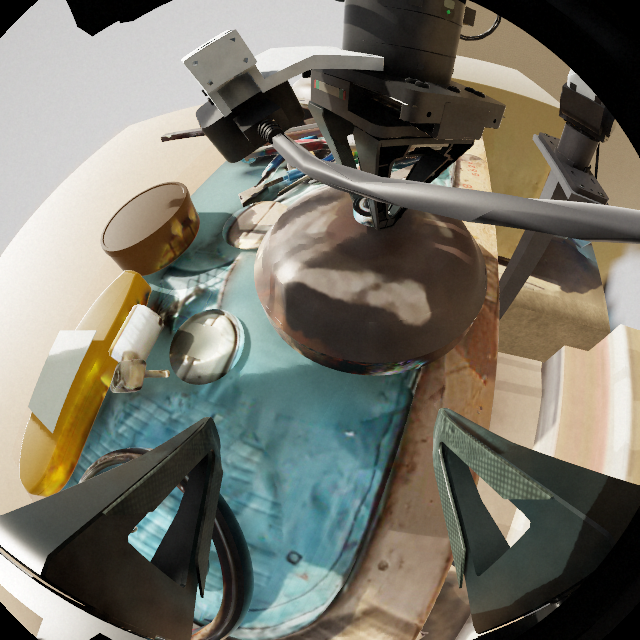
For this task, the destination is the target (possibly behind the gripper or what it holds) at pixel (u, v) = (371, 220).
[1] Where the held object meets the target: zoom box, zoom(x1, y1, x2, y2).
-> zoom(260, 110, 480, 330)
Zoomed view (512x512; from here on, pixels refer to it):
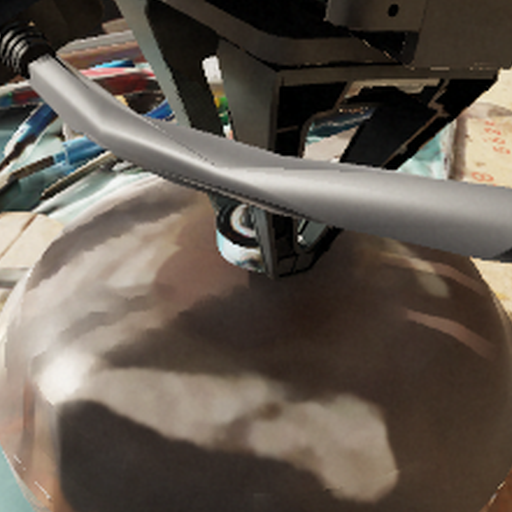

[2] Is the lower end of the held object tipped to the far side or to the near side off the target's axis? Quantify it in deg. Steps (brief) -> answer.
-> If it were straight, the held object would be seen about 52° from end-on
It's seen about 49° from end-on
Its back end leans 52 - 49 = 3° to the near side, so its lower end points to the far side
Answer: 3 degrees to the far side

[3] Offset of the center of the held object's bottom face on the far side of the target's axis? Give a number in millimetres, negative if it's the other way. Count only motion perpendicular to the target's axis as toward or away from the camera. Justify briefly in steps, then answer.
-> Lower end at (263, 240), target at (259, 257)
Gap along the axis ≈ 6.4 mm
Pushed straight on, it lands at (263, 257)
Its miss has a component of 0.4 px to the far side
Scale that way ≈ 2.04 px/mm
Offset = 0.4 / 2.04 = 0.2 mm
Answer: 0.2

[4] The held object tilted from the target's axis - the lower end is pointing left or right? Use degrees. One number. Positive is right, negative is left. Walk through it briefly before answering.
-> Lower end at (263, 240)
10 mm back along its center line: (262, 215)
If it were straight, that would be at (264, 214)
The difference has a component of 1.3 px left
At about 3.45 px/mm, that's 1.3 / 3.45 = 0.4 mm
Its back end leans asin(0.4 / 10) = 2° that way, so its lower end points right
Answer: 2

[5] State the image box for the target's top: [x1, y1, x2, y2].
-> [134, 190, 383, 346]

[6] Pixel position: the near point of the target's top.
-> (256, 348)

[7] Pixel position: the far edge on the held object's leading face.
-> (264, 212)

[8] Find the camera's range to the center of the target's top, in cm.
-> 21.4 cm

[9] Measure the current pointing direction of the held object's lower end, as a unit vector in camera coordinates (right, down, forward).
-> [0.16, 0.47, 0.87]
